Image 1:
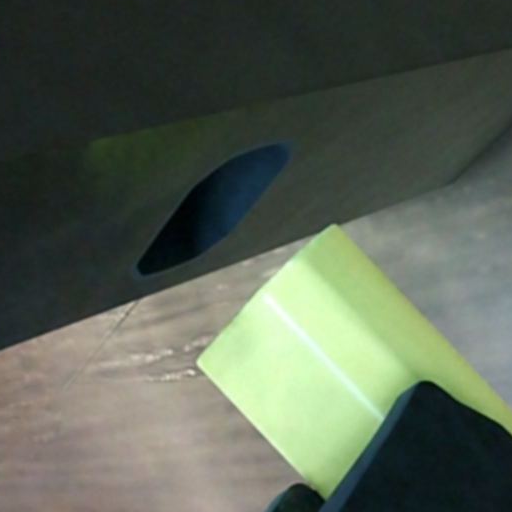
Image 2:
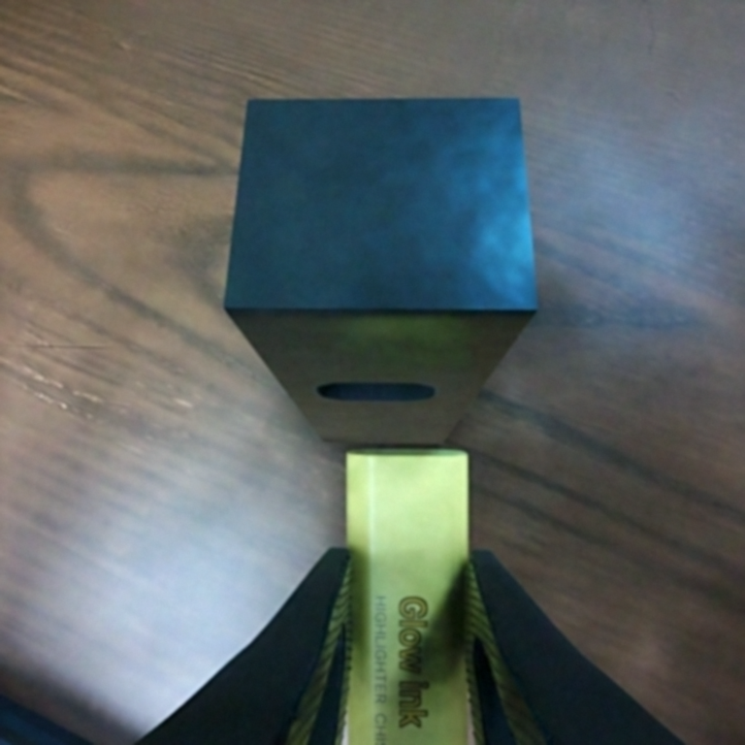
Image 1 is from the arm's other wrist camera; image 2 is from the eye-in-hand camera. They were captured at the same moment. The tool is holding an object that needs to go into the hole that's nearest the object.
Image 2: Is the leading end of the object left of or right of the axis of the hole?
Right
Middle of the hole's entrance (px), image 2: (376, 392)
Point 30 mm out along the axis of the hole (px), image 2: (373, 533)
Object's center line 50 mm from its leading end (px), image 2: (407, 710)
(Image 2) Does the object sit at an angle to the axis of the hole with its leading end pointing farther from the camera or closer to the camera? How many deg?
Closer, 13°
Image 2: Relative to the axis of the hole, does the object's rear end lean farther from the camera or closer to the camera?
Farther
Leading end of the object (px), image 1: (262, 295)
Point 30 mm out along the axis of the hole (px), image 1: (350, 419)
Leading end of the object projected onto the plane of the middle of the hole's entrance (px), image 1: (195, 193)
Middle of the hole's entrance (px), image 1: (212, 212)
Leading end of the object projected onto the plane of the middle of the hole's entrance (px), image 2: (406, 384)
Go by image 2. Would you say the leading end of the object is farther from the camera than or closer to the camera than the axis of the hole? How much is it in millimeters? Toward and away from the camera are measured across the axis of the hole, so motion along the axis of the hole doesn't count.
Closer, 6.6 mm
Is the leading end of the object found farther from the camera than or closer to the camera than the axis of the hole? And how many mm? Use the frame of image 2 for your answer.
Closer, 6.6 mm
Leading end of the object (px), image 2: (406, 452)
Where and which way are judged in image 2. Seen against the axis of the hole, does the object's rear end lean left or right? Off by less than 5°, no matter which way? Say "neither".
neither
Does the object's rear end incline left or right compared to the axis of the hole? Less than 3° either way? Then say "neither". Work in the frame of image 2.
neither
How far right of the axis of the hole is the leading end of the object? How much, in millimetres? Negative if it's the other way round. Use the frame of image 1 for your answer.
-0.5
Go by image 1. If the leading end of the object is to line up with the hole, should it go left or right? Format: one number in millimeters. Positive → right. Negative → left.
0.5
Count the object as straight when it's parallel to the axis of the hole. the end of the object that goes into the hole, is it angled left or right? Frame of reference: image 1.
left
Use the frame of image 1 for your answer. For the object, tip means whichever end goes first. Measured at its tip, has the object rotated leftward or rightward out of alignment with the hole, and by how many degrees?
Leftward, 10°
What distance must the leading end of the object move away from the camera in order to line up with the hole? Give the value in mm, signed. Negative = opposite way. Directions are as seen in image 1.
9.3
